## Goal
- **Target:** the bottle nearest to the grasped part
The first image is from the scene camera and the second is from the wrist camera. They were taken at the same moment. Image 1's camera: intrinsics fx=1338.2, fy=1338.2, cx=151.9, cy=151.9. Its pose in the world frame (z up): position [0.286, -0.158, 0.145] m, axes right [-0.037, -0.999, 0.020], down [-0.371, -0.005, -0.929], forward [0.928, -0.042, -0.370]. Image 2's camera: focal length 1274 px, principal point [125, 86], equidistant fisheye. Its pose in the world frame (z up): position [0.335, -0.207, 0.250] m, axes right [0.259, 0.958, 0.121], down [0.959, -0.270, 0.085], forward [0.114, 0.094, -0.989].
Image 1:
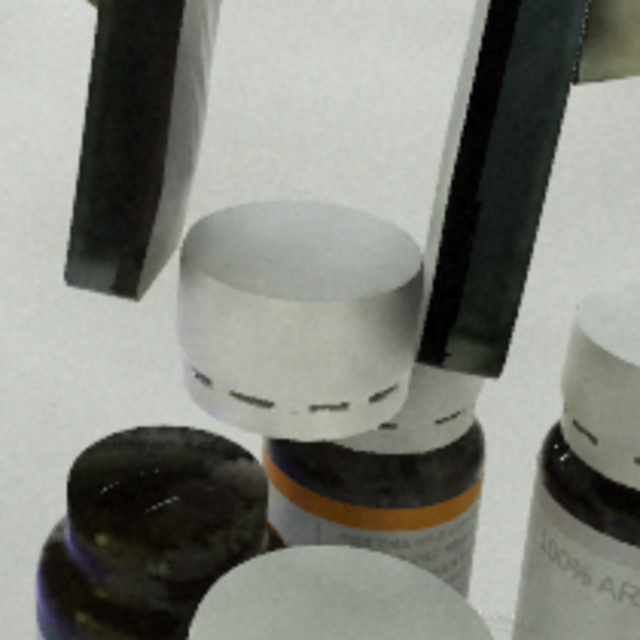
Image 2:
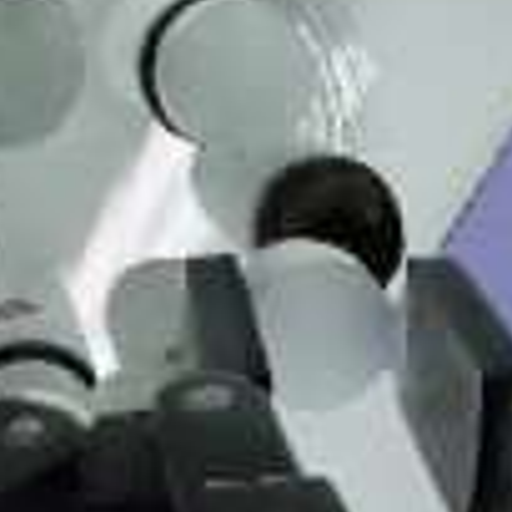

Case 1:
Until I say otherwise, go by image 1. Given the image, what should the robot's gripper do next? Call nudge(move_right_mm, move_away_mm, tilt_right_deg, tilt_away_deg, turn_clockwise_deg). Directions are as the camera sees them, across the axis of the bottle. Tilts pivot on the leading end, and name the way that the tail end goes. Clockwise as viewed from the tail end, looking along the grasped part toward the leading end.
nudge(-10.9, -5.8, 0, 0, 0)
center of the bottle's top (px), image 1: [168, 481]
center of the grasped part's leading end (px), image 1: [293, 378]
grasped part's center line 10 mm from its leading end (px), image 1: [299, 280]
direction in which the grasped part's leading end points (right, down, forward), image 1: [-0.02, 0.93, 0.36]
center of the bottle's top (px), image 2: [347, 245]
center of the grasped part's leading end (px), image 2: [294, 311]
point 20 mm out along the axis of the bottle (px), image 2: [390, 276]
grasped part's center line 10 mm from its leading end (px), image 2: [312, 330]
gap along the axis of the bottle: 8.0 mm
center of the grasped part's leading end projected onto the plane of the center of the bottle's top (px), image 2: [280, 297]
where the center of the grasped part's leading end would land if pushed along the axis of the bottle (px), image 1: [288, 451]
